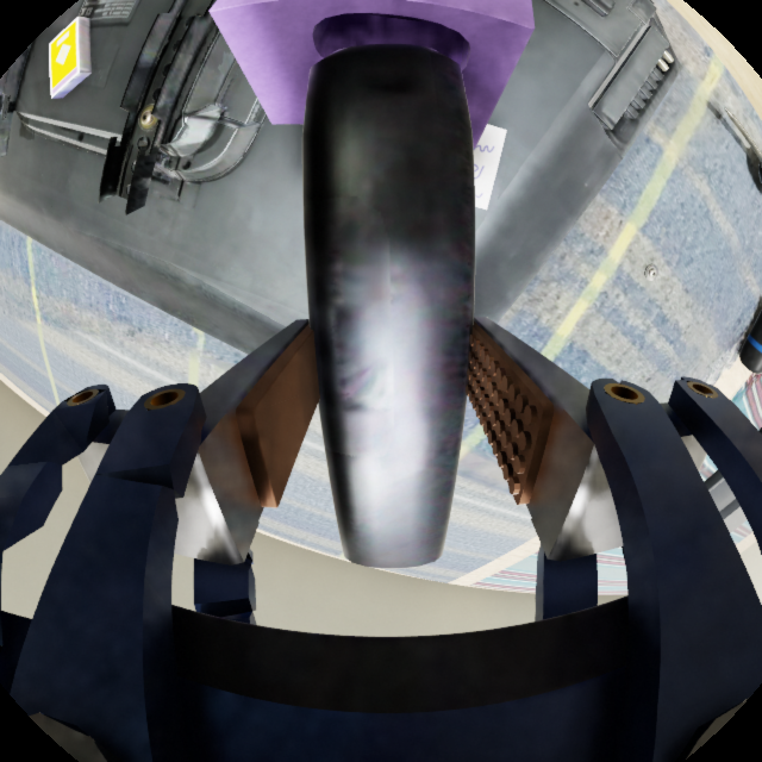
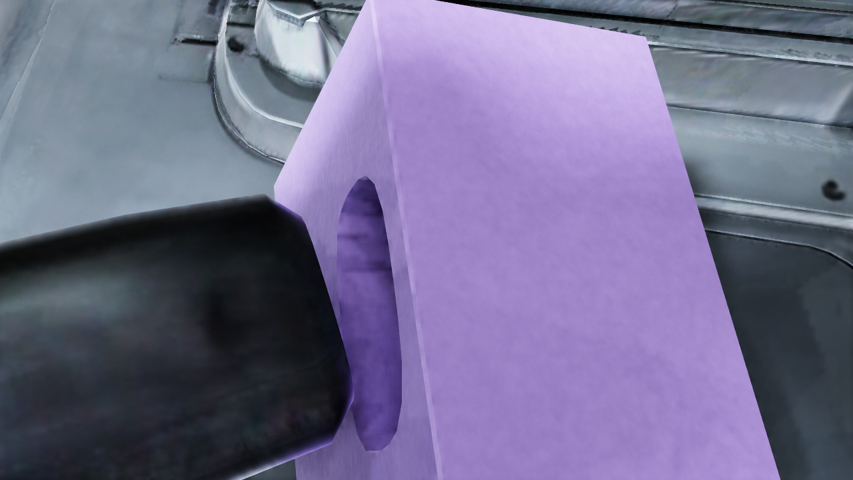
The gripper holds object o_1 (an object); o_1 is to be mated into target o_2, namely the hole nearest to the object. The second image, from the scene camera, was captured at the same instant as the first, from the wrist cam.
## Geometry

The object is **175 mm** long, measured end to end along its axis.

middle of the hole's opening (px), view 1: (390, 45)
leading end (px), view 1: (385, 59)
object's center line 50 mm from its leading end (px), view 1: (389, 215)
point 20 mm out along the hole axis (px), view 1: (377, 87)
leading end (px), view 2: (325, 308)
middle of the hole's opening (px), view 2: (365, 310)
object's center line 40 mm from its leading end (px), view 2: (70, 377)
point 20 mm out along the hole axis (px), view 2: (246, 309)
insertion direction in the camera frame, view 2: [0.91, 0.04, 0.41]
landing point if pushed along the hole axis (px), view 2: (365, 309)
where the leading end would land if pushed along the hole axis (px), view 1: (389, 46)
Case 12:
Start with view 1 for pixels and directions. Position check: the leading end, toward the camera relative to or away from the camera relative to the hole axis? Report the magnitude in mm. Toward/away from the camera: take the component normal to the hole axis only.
away, 0.3 mm
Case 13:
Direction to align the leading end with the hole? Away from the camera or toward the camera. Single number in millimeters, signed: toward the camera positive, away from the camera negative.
0.3
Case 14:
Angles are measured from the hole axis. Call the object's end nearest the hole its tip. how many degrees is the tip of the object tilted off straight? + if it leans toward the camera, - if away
+13.1°
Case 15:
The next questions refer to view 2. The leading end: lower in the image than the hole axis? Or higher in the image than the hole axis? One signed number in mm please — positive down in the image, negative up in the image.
-0.2
